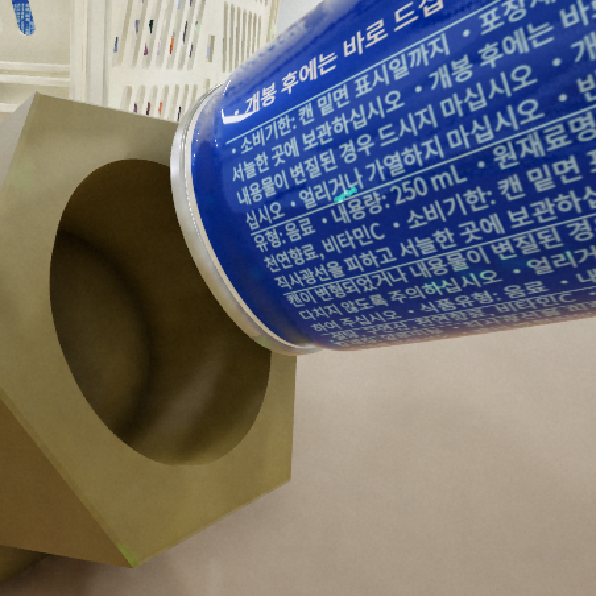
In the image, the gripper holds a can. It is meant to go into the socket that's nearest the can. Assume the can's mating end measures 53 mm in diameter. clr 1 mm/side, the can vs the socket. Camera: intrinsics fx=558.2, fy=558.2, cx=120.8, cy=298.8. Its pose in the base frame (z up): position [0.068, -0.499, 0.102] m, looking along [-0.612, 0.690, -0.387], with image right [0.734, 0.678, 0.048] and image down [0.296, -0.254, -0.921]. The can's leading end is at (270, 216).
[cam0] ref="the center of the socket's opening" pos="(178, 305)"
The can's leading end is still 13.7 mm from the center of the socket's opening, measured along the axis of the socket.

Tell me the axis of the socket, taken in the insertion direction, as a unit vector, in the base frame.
[-0.85, 0.00, -0.52]

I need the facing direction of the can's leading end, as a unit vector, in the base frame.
[-0.86, 0.01, -0.52]

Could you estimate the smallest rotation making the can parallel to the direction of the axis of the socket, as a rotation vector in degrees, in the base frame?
[0, 0, 1]

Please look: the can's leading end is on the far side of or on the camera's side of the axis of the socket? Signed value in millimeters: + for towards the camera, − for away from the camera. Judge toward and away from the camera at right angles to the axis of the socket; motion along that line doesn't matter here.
-15.9

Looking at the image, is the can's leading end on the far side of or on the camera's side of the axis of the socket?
Far side
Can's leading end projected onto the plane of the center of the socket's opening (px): (211, 240)
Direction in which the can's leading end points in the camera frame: [-0.64, 0.22, 0.73]
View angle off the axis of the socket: 49°
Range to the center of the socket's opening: 9.9 cm
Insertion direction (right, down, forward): [-0.65, 0.23, 0.72]
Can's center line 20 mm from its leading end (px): (381, 174)
